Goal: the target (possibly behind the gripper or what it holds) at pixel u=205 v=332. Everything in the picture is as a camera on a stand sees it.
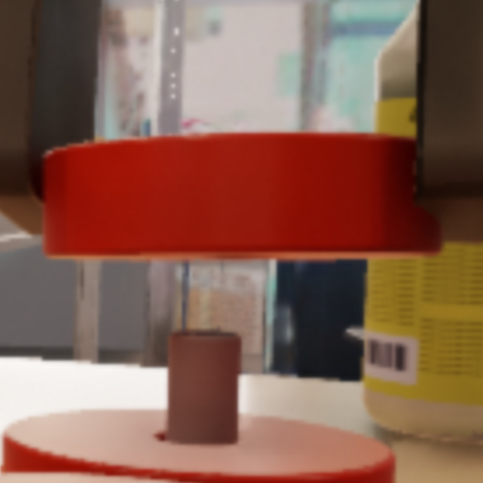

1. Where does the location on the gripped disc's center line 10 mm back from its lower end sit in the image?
x=236, y=153
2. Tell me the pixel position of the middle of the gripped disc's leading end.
x=236, y=257
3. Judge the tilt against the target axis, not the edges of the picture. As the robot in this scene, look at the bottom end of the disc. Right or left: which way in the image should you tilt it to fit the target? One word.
left
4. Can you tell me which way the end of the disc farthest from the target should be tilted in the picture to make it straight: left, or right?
Right
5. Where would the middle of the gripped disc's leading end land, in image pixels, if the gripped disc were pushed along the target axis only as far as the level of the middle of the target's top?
x=233, y=331
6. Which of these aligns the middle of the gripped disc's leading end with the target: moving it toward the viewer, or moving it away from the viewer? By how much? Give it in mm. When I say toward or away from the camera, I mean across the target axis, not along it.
Can't tell exactly from this view: probably between 12.0 mm toward and 3.0 mm away. I'd look again from closer, or from another side.
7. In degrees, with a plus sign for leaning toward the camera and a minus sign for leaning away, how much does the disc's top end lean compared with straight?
-3.6°
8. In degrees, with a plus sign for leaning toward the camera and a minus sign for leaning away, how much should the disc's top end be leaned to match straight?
+3.6°
